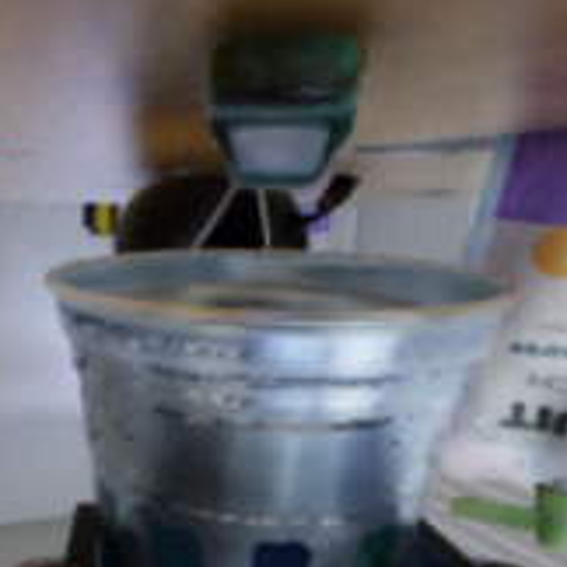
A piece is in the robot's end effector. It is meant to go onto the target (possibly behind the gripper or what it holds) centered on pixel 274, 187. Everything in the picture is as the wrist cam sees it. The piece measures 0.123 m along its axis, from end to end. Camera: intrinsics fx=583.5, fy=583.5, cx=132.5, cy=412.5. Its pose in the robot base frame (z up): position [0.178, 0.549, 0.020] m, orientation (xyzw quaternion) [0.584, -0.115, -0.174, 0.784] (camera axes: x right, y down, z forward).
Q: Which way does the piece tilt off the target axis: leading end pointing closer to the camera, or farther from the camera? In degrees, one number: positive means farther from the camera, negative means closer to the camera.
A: -4.3

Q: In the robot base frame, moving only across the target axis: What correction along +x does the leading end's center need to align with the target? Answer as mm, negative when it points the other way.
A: +0.4

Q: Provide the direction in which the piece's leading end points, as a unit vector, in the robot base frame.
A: [0.01, 0.08, -1.00]

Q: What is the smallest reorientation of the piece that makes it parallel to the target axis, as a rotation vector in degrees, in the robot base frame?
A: [-4, 1, 0]
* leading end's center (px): (264, 268)
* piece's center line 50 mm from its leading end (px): (248, 473)
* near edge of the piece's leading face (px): (260, 310)
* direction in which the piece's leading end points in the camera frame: [0.00, -0.93, -0.36]
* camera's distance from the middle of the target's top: 13.5 cm
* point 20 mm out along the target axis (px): (265, 284)
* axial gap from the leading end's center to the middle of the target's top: 16.6 mm
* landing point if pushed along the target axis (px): (271, 187)
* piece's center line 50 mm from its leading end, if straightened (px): (246, 479)
